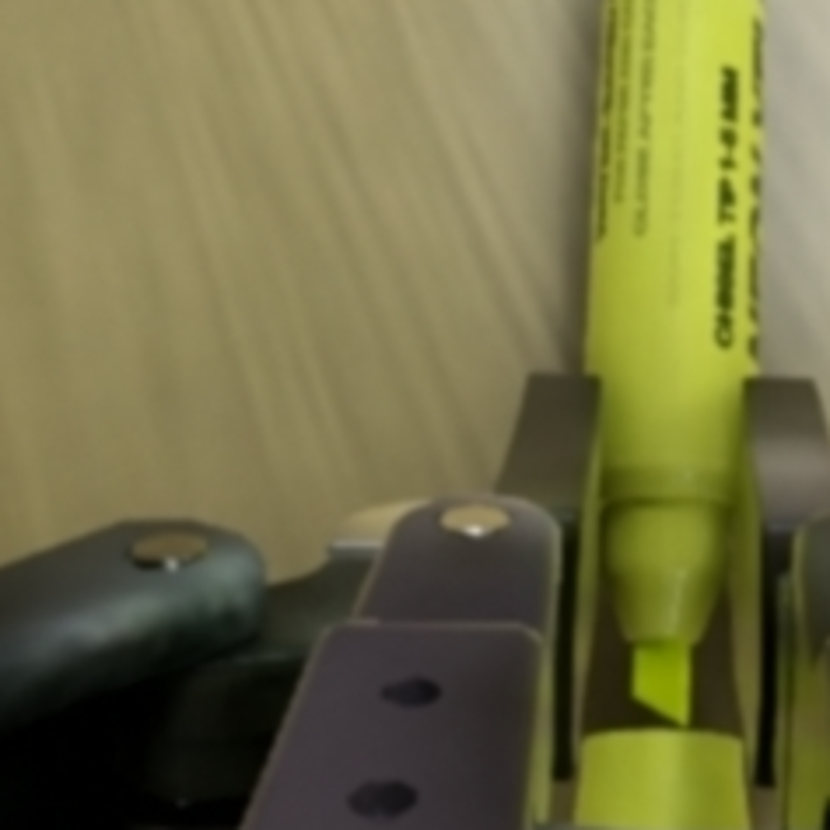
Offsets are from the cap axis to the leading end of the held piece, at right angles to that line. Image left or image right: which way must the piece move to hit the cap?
Image left
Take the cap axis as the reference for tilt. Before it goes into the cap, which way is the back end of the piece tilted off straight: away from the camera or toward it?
The back end is tilted 7° toward the camera.
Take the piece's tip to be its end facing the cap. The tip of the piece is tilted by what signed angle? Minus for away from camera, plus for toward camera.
-7°
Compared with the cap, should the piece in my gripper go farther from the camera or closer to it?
It should go farther from the camera.
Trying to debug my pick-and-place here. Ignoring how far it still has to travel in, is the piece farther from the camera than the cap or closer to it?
Closer
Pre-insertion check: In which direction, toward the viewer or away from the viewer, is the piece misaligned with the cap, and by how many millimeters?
Toward the viewer, 4.5 mm
